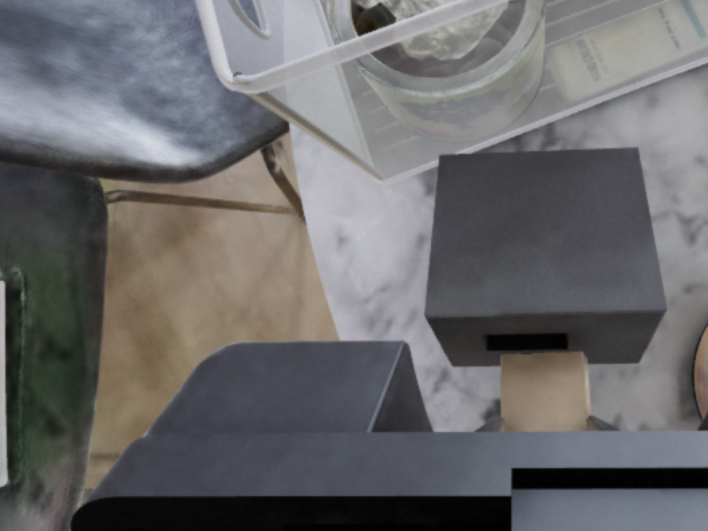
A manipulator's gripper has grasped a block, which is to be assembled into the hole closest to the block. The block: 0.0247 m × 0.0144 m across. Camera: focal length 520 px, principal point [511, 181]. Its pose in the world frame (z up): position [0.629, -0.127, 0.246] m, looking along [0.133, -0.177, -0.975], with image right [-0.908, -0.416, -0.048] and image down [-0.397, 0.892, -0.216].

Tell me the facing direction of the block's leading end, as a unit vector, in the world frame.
[0.42, -0.88, -0.24]
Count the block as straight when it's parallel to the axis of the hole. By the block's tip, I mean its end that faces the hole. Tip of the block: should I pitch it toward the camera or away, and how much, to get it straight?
Away, 8°
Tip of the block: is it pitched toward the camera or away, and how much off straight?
Toward, 8°
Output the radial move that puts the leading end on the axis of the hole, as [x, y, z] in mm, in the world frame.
[5.3, 2.4, 0.5]
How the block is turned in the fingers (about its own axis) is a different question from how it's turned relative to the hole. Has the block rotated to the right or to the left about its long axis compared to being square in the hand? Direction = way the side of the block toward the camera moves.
left
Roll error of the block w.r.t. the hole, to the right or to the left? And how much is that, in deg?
left, 9°
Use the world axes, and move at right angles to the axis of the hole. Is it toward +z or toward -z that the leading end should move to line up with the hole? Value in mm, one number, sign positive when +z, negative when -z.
0.5
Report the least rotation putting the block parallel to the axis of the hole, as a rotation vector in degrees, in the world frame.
[7, 3, 0]
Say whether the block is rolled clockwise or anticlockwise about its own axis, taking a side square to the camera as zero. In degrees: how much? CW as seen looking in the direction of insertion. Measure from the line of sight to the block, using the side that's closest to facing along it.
anticlockwise, 9°
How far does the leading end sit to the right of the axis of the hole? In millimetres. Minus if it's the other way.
5.8
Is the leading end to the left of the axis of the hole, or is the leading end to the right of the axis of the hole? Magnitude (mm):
right, 5.8 mm
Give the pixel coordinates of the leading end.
[545, 356]
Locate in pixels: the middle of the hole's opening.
[525, 342]
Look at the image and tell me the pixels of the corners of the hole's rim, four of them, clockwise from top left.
[480, 334], [569, 332], [567, 349], [486, 351]
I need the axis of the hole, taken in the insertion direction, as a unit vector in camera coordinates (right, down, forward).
[0.00, -0.82, 0.57]
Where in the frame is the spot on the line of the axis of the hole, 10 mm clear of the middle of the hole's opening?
[526, 375]
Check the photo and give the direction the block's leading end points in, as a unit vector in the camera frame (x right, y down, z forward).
[-0.01, -0.90, 0.44]
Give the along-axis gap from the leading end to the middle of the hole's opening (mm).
4.2 mm
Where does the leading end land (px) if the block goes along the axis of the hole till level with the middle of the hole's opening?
[544, 342]
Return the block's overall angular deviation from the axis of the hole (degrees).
8°
